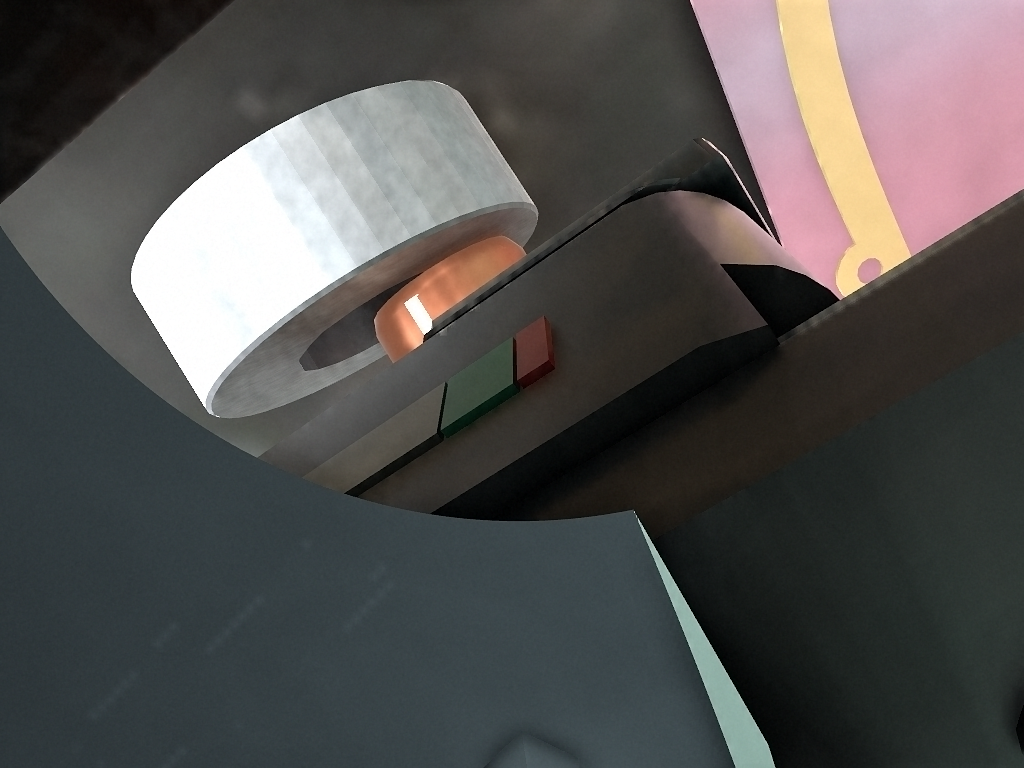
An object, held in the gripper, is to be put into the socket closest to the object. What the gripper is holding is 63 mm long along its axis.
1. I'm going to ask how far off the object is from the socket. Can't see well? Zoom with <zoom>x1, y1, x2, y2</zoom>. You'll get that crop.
<zoom>110, 0, 660, 550</zoom>
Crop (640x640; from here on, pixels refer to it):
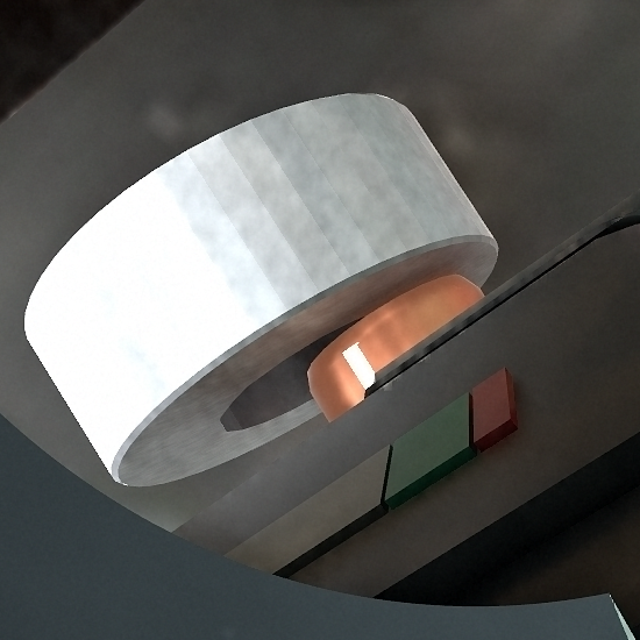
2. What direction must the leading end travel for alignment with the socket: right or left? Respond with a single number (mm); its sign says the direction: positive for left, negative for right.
10.9
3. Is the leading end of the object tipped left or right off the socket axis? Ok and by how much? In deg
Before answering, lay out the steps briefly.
Leading end at [386, 327]
10 mm back along its center line: [427, 391]
If it were straight, that would be at [427, 391]
The difference has a component of 0.3 px left
At about 7.66 px/mm, that's 0.3 / 7.66 = 0.0 mm
Its back end leans asin(0.0 / 10) = 0° that way
Answer: 0 deg
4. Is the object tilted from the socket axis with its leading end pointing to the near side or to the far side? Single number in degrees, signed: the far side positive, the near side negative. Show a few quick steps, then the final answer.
Leading end at [386, 327]
10 mm back along its center line: [427, 391]
If it were straight, that would be at [427, 391]
The difference has a component of 0.1 px to the far side
At about 1.09 px/mm, that's 0.1 / 1.09 = 0.1 mm
Its back end leans asin(0.1 / 10) = 1° that way, so its leading end points to the near side
Answer: -1
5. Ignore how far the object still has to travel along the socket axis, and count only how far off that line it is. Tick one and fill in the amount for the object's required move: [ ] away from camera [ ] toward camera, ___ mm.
Away from camera, 4.8 mm
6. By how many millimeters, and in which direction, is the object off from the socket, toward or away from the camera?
4.8 mm toward the camera
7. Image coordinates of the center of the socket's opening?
[317, 370]
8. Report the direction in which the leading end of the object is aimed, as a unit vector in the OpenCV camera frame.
[-0.54, -0.84, 0.05]
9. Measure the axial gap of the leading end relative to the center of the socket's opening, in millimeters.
1.1
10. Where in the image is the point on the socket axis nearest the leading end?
[321, 377]
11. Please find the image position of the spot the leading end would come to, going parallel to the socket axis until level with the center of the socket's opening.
[382, 320]
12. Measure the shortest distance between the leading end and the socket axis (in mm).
11.9
